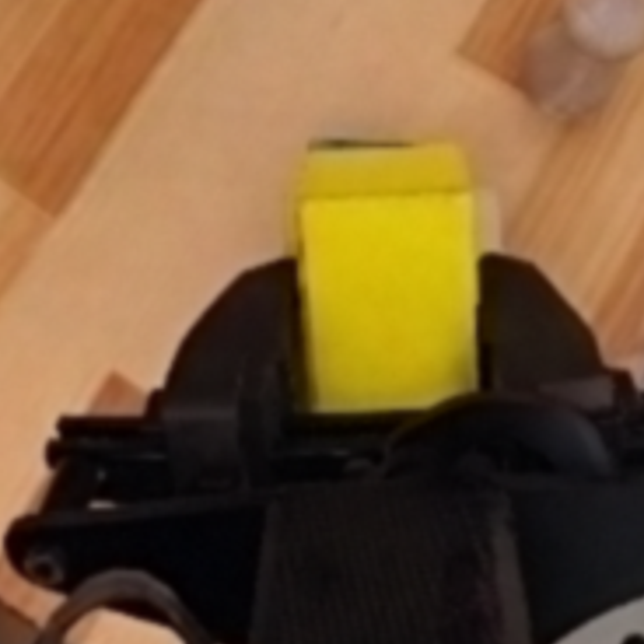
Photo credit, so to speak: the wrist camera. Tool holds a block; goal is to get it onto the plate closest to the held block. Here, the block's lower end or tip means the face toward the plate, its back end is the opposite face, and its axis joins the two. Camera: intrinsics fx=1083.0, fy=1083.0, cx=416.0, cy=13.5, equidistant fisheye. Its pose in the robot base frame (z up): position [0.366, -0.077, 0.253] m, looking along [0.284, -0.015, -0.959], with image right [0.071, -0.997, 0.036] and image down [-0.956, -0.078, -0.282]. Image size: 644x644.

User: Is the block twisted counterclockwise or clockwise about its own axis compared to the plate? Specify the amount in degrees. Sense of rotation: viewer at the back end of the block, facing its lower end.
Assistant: Counterclockwise, 1°
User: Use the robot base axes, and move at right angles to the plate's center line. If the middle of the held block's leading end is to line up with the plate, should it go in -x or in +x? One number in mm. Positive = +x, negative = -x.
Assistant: 0
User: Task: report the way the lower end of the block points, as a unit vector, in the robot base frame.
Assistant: [0.40, 0.02, -0.92]
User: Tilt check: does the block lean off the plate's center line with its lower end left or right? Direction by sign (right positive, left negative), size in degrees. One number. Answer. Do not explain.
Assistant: 1
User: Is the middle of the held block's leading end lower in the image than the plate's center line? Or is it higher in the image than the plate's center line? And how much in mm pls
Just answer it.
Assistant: 0 mm
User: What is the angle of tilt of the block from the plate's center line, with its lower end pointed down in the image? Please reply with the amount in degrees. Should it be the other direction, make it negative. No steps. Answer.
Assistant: -24
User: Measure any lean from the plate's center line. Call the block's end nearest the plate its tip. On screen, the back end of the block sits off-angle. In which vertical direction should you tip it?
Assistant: Up
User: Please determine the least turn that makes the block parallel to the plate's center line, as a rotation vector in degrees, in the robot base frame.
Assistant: [-1, 24, 0]
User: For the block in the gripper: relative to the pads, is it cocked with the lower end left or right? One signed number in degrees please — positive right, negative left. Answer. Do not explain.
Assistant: 0
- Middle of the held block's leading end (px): x=393, y=303
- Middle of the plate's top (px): x=396, y=303
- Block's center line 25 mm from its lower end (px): x=393, y=361
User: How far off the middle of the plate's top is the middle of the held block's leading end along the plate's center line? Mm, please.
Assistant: Unclear when looking along the axis: roughly 2 to 24 mm. A look from the side would help.
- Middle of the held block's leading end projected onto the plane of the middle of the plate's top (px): x=392, y=304
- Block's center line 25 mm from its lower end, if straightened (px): x=395, y=300
